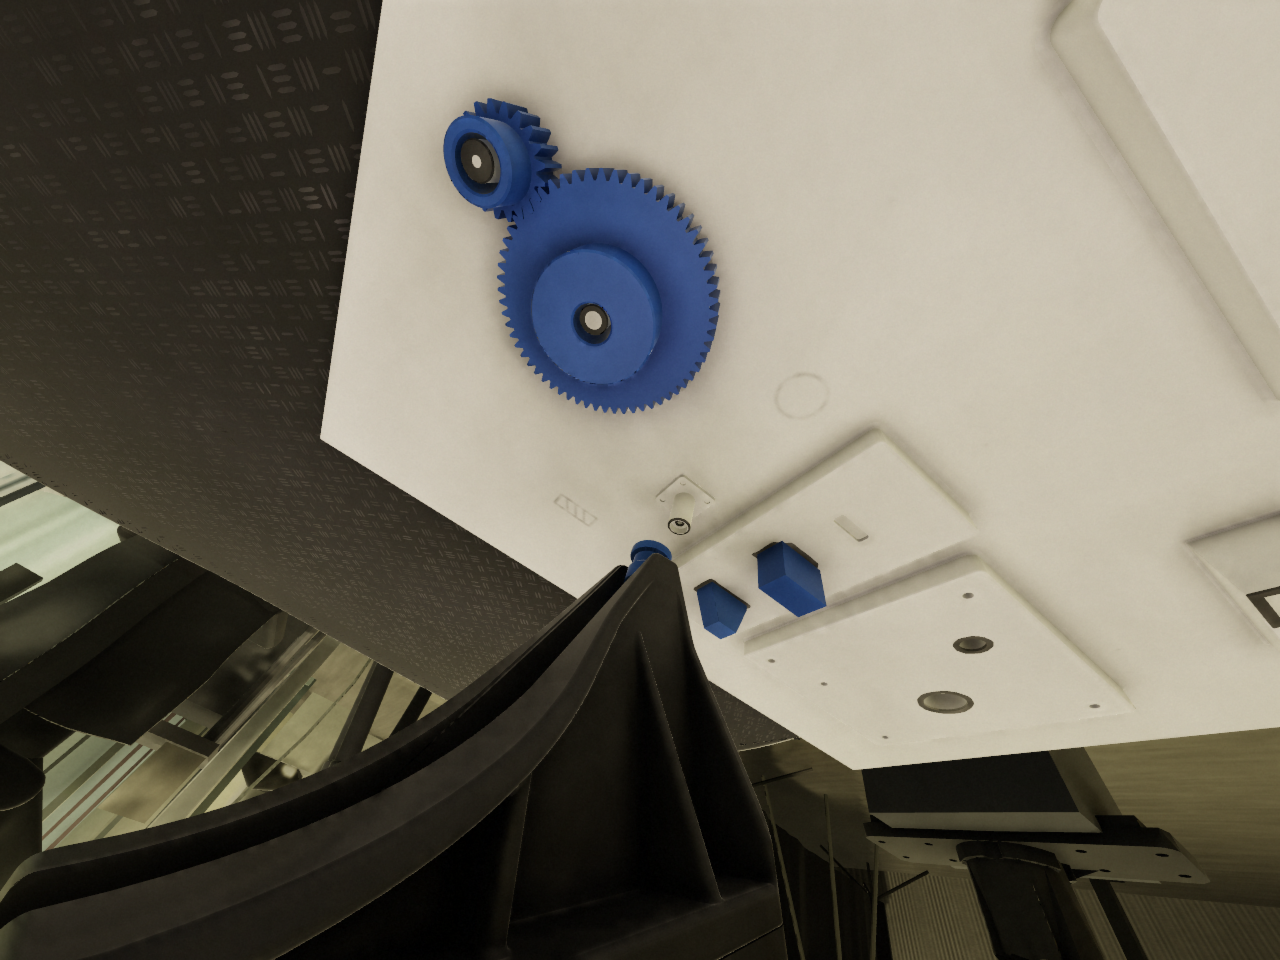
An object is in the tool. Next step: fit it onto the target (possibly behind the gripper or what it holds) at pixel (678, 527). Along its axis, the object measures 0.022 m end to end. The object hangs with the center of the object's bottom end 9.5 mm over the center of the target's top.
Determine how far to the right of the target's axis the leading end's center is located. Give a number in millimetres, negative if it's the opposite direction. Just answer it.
-7.2
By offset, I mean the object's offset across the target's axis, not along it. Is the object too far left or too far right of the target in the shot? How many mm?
Left, 7.2 mm
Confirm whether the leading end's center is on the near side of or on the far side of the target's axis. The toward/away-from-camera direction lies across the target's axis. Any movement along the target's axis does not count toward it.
far side
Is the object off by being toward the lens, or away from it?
Away from the lens, 6.6 mm.
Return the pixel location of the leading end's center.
(651, 553)
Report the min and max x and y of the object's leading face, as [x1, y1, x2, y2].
[632, 538, 672, 566]
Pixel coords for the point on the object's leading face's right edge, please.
(671, 558)
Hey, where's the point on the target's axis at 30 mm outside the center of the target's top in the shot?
(664, 596)
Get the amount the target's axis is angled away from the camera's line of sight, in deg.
45.4°
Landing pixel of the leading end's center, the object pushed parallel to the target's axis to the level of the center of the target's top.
(656, 534)
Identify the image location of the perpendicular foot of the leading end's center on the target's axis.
(674, 546)
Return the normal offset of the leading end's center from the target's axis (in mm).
9.8 mm
